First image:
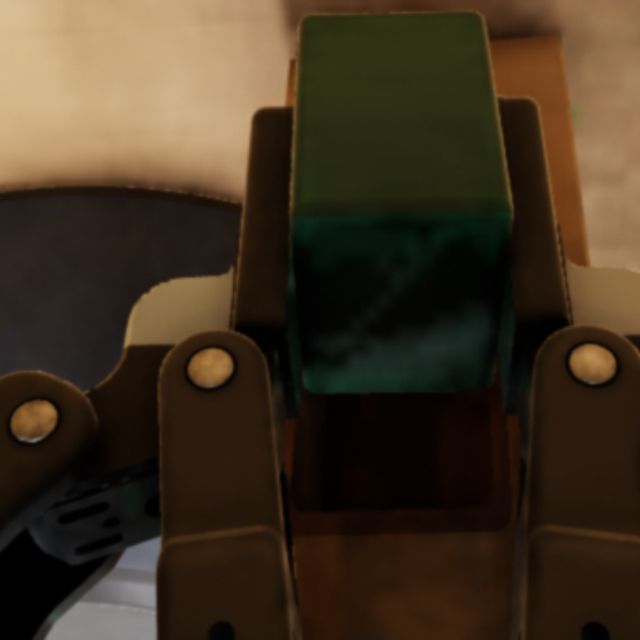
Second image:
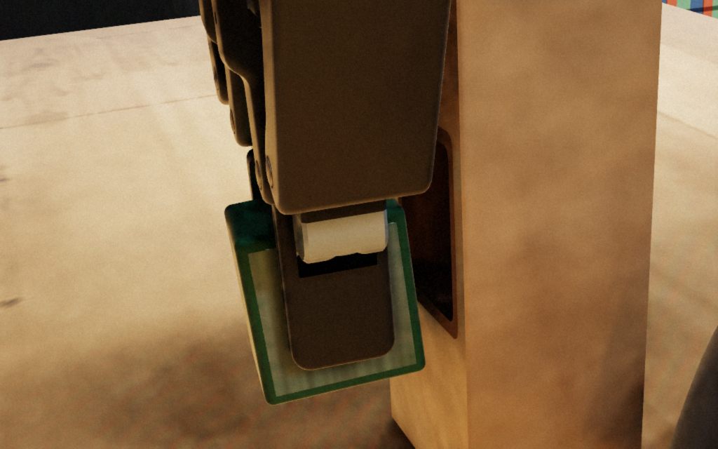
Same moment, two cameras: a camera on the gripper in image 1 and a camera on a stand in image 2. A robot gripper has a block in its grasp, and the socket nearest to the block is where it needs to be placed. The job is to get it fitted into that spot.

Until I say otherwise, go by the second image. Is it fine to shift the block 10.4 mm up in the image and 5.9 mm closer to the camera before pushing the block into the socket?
No. Swing the block's rear end 9° closer to the camera, pivoting on its leading end. Roll it 3° clockwise, as seen from its rear end. Then make that move, and push it straight in.
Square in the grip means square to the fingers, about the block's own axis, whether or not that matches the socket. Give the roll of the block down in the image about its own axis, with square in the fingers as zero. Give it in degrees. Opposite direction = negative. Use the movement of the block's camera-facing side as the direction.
-1
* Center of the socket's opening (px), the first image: (392, 376)
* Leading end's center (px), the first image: (393, 285)
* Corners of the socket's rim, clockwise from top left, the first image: (307, 268), (482, 257), (494, 506), (288, 512)
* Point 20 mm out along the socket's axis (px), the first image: (372, 296)
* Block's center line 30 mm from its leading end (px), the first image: (395, 135)
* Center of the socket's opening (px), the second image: (424, 217)
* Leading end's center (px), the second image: (402, 269)
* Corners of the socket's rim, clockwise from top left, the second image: (397, 113), (447, 147), (453, 324), (405, 276)
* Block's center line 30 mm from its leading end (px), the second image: (271, 299)
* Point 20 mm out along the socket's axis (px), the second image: (339, 234)
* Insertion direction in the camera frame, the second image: [0.94, -0.18, 0.29]
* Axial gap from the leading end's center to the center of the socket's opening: 5.5 mm
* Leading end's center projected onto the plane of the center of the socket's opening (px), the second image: (425, 265)
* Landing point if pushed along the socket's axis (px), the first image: (398, 306)
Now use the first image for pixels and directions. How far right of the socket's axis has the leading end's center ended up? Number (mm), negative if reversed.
3.2
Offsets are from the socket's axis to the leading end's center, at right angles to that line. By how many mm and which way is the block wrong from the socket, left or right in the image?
3.2 mm right
